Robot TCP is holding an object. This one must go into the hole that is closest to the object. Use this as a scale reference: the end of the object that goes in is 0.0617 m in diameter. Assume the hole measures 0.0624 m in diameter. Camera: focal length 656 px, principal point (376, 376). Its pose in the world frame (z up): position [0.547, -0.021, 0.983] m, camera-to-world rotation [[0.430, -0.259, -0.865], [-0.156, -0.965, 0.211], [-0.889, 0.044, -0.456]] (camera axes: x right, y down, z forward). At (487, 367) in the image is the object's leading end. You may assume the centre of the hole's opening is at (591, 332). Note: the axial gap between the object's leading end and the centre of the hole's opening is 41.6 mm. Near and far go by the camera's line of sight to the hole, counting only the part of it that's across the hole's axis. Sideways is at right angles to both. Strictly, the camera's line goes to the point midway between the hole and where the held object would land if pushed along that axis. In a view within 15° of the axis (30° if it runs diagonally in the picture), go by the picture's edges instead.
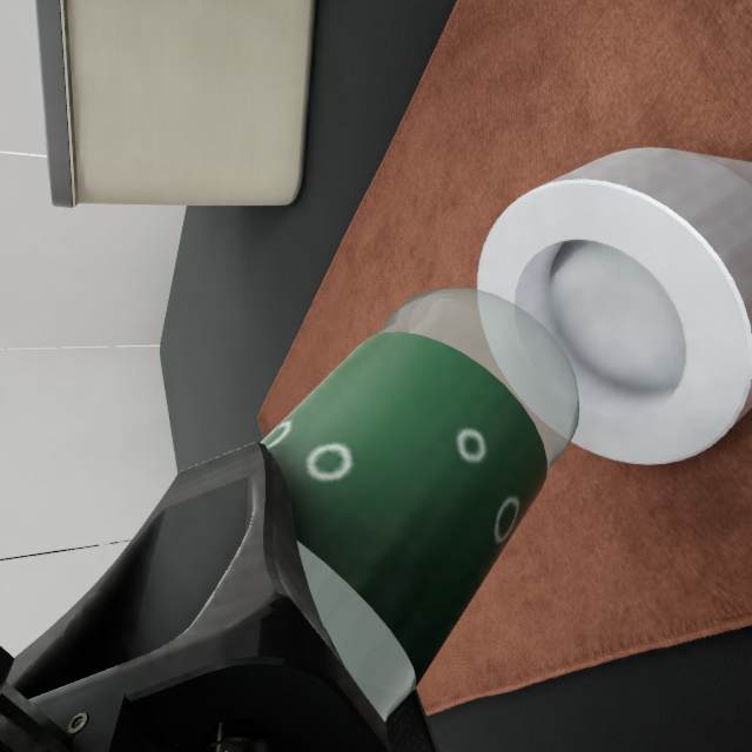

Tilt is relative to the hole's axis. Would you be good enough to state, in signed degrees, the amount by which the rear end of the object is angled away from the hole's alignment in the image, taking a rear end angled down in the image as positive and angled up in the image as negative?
+14°
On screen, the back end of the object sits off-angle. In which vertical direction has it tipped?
Down
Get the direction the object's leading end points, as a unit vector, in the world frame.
[-0.05, 0.61, -0.79]
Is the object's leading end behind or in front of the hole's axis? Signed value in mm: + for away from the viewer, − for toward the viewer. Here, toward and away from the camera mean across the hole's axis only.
+2.1
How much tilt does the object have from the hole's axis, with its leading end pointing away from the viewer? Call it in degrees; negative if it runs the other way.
+1
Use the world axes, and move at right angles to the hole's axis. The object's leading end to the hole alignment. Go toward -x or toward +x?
+x
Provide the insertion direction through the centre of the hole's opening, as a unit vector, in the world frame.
[0.00, 0.41, -0.91]
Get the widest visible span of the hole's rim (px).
197 px
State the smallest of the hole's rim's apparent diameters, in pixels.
150 px
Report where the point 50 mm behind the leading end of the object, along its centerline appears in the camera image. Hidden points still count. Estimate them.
(391, 486)
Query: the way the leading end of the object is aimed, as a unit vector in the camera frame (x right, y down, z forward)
[0.58, -0.61, 0.53]
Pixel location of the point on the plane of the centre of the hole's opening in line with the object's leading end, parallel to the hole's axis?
(571, 313)
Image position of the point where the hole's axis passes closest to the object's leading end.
(508, 390)
